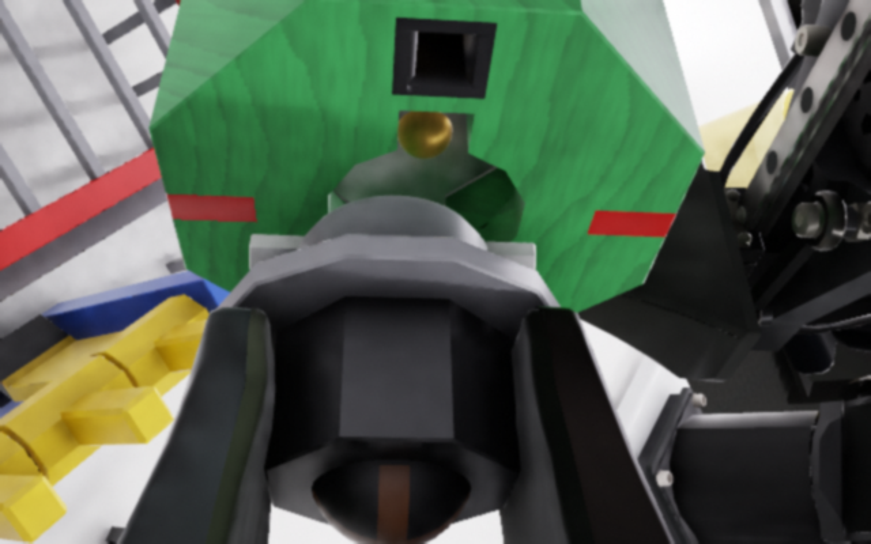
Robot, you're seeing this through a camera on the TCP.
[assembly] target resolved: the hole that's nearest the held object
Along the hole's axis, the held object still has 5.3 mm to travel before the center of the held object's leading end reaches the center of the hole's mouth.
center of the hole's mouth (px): (426, 215)
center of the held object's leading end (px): (393, 247)
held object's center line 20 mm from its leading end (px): (392, 389)
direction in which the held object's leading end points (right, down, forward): [-0.02, -0.82, 0.57]
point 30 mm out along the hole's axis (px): (429, 424)
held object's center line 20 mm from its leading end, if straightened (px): (391, 387)
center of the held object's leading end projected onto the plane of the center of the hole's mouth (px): (394, 215)
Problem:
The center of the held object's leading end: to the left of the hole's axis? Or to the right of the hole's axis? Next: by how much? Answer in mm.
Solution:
left, 4.2 mm
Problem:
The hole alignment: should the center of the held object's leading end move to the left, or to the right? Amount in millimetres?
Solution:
right, 4.2 mm
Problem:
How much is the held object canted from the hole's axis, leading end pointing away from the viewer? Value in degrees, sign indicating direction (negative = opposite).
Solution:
-1
